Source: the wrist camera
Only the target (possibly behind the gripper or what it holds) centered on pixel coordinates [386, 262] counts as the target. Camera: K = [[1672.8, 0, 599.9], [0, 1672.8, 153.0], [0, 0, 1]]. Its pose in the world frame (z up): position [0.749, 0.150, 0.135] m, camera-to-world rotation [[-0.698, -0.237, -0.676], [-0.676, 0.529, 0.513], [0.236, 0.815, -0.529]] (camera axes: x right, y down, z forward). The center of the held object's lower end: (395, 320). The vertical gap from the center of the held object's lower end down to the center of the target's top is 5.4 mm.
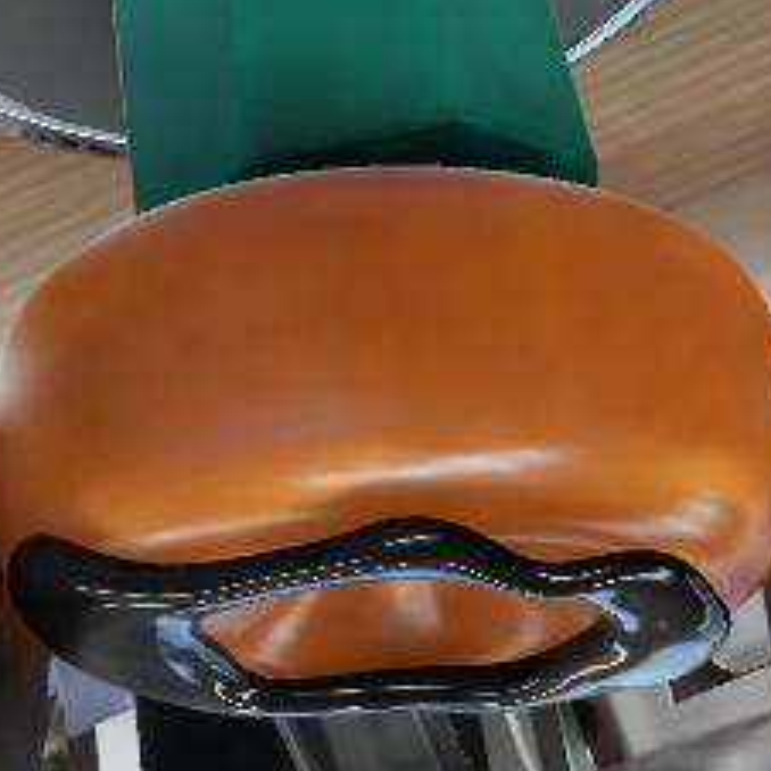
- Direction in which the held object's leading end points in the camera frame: [-0.10, -0.84, 0.53]
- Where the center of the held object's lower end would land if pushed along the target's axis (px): (384, 264)

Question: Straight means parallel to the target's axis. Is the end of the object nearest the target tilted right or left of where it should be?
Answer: right

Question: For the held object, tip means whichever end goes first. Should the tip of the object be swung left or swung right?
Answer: It should be swung left.

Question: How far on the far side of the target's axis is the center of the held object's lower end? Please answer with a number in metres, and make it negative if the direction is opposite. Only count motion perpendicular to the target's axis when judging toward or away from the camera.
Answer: 0.0002

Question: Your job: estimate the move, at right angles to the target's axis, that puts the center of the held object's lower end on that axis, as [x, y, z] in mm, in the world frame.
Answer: [0.0, -0.3, 0.0]

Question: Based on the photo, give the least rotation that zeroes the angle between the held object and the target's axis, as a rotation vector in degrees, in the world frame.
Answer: [6, -5, 0]

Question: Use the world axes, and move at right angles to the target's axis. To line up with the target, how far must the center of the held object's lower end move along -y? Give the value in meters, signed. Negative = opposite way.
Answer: 0.0003

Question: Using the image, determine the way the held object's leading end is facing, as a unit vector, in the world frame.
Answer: [-0.09, -0.11, -0.99]

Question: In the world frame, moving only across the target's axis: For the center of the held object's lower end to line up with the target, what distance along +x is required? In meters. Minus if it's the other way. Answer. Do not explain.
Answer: 0.0000
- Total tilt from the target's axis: 8°
